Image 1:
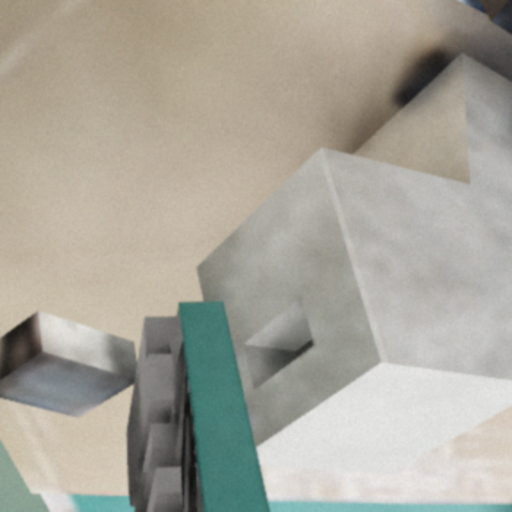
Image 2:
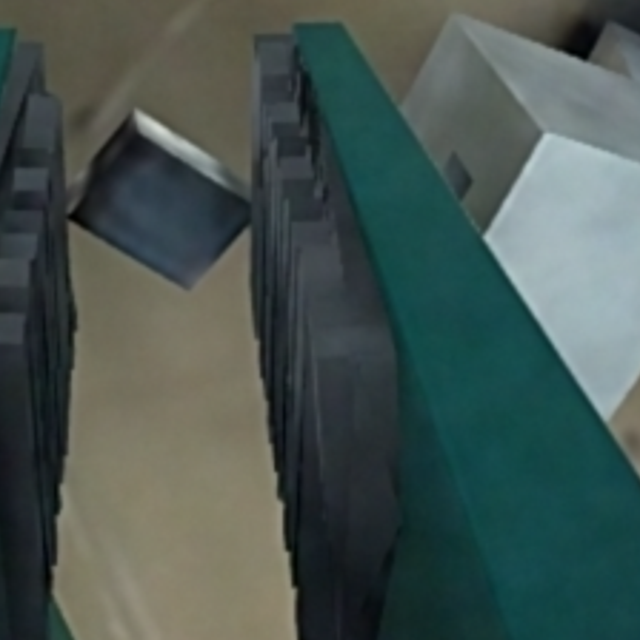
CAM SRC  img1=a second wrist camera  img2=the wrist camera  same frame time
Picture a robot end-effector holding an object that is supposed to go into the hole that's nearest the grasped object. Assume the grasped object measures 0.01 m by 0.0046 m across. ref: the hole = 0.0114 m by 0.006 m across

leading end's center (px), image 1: (105, 380)
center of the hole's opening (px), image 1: (277, 344)
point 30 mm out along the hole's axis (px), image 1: (36, 311)
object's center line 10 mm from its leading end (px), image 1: (32, 359)
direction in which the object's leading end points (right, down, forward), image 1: [0.74, 0.29, 0.60]
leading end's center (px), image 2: (221, 238)
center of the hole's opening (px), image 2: (434, 215)
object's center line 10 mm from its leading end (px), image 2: (128, 180)
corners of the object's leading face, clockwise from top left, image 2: (253, 184), (262, 210), (189, 291), (183, 264)
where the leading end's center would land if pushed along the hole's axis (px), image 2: (407, 293)
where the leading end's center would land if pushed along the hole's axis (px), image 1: (247, 395)

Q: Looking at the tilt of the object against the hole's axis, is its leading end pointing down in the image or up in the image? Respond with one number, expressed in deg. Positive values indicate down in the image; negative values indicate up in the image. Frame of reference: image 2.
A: 13

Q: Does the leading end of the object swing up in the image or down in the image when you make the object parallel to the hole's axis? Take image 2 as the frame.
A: up

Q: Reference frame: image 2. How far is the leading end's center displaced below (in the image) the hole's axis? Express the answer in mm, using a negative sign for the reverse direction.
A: 8

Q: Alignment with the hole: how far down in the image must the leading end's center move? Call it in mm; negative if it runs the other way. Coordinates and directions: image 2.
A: -8

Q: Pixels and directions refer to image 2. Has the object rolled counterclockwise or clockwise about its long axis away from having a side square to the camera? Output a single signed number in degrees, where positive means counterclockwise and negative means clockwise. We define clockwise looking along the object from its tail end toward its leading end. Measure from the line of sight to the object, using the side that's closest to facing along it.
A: -21

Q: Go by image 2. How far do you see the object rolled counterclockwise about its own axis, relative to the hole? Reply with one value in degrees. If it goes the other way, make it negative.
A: 1

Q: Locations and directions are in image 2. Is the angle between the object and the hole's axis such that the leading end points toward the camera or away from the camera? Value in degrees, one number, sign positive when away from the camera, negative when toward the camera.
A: 5

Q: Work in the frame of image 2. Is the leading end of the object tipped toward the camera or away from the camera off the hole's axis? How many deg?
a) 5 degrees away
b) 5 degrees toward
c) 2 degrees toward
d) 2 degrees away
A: a

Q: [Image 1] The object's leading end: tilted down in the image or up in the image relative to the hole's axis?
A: down

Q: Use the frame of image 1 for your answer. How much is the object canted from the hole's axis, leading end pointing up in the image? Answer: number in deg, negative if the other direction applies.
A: -8
